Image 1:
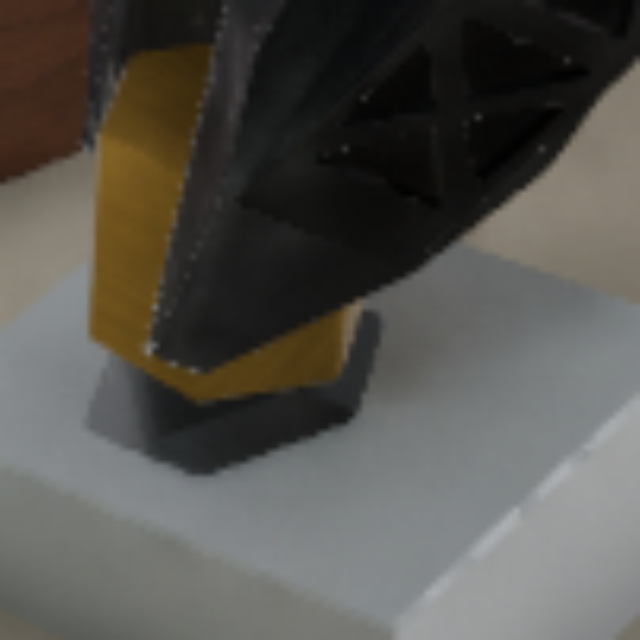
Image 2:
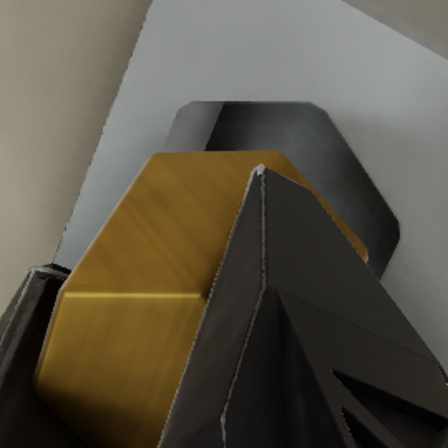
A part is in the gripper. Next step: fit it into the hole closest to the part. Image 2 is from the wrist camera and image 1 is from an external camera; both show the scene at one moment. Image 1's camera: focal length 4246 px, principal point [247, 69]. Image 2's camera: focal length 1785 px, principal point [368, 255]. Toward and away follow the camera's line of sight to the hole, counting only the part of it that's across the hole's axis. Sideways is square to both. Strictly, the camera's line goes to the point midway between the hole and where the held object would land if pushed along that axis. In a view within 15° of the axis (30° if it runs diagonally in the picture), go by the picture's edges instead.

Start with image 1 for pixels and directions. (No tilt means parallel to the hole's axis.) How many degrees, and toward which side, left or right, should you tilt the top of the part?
15 degrees, left
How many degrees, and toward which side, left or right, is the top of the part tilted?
15 degrees, right
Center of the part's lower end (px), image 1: [226, 322]
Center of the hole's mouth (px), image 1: [234, 372]
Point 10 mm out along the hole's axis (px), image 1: [208, 271]
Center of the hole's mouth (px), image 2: [265, 225]
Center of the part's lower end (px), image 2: [243, 247]
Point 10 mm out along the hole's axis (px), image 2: [216, 265]
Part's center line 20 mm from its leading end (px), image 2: [161, 396]
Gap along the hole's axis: 0.005 m
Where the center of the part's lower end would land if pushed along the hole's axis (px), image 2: [266, 228]
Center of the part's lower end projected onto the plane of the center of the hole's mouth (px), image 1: [238, 371]
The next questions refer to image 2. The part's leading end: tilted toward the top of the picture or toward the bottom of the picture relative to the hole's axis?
Up
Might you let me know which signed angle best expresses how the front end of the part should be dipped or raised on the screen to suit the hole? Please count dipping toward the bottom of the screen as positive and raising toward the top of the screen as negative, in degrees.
+14°
